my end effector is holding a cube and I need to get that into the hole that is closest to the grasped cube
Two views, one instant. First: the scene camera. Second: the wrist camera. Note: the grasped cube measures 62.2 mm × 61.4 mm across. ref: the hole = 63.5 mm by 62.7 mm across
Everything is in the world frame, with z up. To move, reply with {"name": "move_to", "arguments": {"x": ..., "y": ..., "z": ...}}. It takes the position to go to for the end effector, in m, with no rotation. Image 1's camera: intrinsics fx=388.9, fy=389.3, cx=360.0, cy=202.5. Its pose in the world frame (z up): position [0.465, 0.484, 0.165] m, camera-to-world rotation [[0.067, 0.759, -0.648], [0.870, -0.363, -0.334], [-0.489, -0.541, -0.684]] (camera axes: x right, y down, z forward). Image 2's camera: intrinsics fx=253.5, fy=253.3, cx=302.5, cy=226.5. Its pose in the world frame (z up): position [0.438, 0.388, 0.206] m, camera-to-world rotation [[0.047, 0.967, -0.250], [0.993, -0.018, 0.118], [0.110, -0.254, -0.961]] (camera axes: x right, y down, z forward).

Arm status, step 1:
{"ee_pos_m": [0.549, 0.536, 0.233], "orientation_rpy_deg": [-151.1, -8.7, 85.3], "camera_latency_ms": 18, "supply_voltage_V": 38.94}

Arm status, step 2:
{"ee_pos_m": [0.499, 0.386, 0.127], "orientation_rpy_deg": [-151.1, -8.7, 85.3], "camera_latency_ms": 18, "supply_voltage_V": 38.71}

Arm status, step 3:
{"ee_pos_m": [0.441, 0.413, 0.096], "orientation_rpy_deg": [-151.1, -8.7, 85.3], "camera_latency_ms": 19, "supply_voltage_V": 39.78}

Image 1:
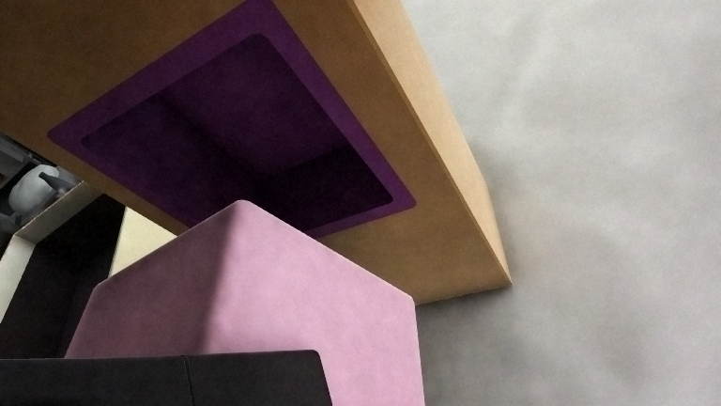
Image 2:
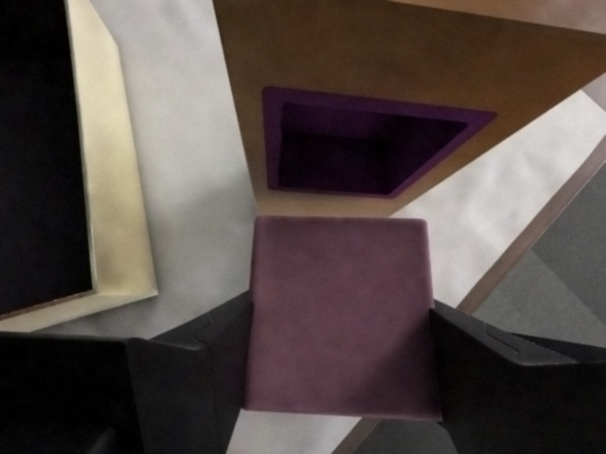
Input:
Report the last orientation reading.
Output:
[-151.1, -8.7, 85.3]
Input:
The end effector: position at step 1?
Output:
[0.549, 0.536, 0.233]
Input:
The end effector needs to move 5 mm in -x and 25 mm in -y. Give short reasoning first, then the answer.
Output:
Now at [0.441, 0.413, 0.096]
Move by [-0.005, -0.025, 0.000]
x: 0.441 - 0.005 = 0.436
y: 0.413 - 0.025 = 0.388
z: 0.096 + 0.000 = 0.096
=> {"name": "move_to", "arguments": {"x": 0.436, "y": 0.388, "z": 0.096}}
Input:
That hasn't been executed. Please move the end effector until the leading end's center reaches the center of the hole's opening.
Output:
{"name": "move_to", "arguments": {"x": 0.413, "y": 0.419, "z": 0.113}}
